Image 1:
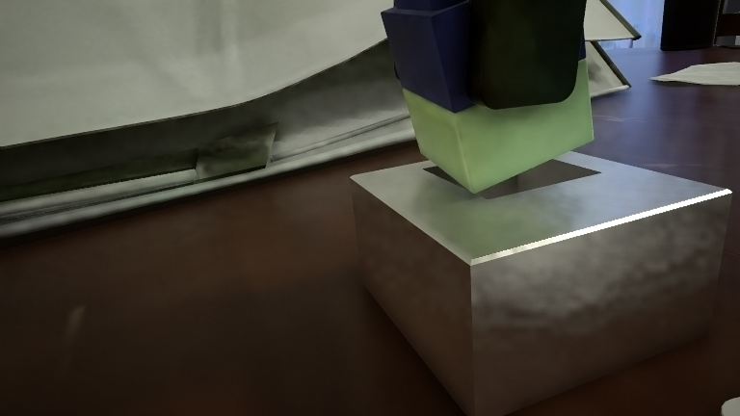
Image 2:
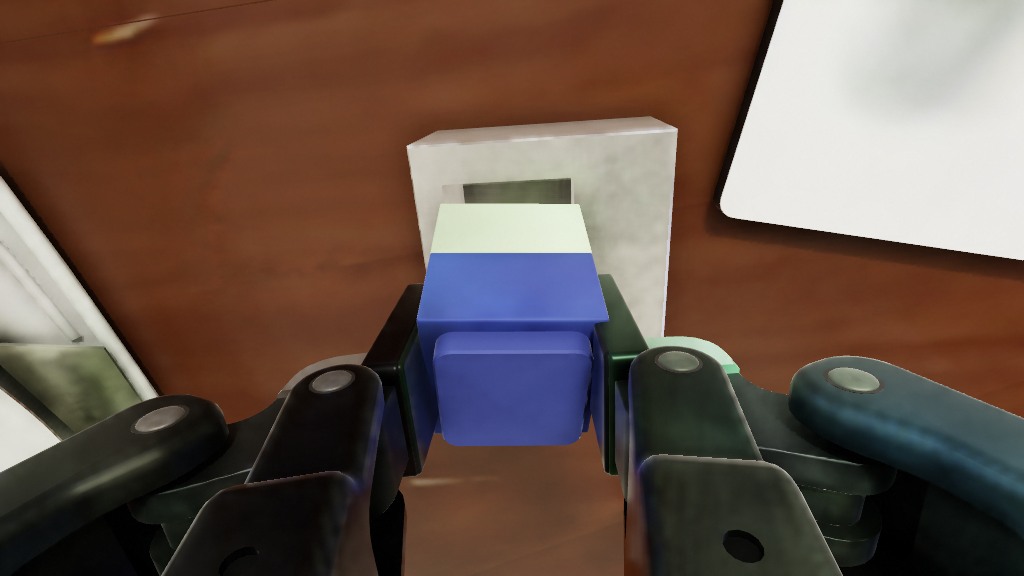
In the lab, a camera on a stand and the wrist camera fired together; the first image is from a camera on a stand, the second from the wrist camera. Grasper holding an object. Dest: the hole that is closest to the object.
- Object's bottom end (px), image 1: (498, 147)
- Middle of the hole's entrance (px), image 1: (505, 170)
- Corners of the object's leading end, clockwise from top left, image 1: (420, 153), (518, 111), (594, 140), (473, 195)
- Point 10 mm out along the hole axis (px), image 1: (505, 133)
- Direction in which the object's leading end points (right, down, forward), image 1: [0.31, 0.83, 0.47]
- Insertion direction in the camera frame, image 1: [0.10, 0.94, 0.34]
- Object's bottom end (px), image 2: (509, 259)
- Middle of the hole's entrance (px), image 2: (511, 244)
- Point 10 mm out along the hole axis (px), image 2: (508, 258)
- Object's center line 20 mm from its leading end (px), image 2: (510, 313)
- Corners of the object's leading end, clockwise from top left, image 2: (439, 202), (579, 203), (567, 307), (449, 308)
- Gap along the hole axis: 6.4 mm
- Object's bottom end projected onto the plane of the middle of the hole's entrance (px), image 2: (511, 251)
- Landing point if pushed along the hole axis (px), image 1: (499, 171)
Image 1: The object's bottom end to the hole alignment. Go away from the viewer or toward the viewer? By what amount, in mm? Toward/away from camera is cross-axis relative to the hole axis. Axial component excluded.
Away, 1.0 mm
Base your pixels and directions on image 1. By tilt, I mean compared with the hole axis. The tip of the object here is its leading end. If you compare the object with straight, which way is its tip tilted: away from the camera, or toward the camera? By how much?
Away from the camera, 12.4 degrees
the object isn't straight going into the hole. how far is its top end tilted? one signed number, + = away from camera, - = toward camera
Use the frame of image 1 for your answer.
-12.4°
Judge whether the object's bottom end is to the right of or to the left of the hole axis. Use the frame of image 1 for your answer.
Left
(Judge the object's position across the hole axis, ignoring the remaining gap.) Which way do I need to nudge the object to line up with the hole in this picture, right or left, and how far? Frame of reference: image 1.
Right, 1.6 mm
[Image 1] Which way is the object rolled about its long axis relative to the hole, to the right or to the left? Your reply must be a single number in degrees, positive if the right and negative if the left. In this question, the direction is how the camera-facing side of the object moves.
-5.2
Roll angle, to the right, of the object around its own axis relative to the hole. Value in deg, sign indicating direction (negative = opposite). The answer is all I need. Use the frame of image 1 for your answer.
-5.2
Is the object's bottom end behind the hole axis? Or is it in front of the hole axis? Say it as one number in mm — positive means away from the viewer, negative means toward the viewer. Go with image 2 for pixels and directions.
1.8
